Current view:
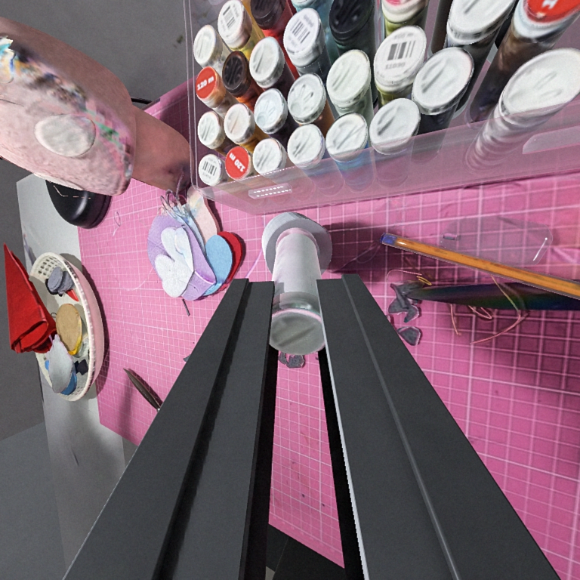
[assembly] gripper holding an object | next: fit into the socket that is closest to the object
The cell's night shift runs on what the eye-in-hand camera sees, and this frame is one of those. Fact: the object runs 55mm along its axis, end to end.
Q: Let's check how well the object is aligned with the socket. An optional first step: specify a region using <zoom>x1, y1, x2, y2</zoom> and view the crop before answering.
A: <zoom>240, 110, 460, 330</zoom>
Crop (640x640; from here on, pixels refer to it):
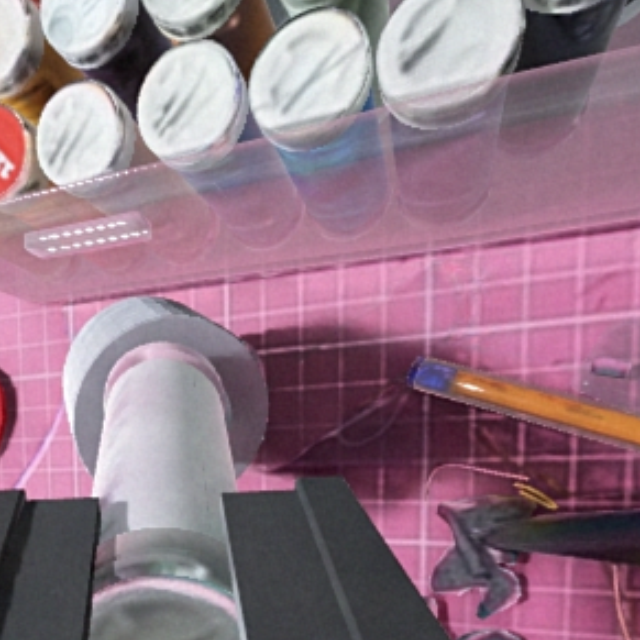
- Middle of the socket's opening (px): (173,421)
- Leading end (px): (164,398)
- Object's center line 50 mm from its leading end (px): (160,601)
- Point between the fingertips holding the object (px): (164,587)
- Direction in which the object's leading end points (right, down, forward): [0.03, -0.57, 0.82]
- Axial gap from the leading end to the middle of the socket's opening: 5 mm
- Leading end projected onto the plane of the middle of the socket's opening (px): (159,391)
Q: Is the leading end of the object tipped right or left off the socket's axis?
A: Right
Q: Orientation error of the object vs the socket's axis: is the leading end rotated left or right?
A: Right
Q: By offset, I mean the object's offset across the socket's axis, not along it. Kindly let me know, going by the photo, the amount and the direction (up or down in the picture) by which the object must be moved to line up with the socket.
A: Down, 6 mm
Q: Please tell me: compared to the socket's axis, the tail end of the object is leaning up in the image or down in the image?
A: Down
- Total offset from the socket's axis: 6 mm
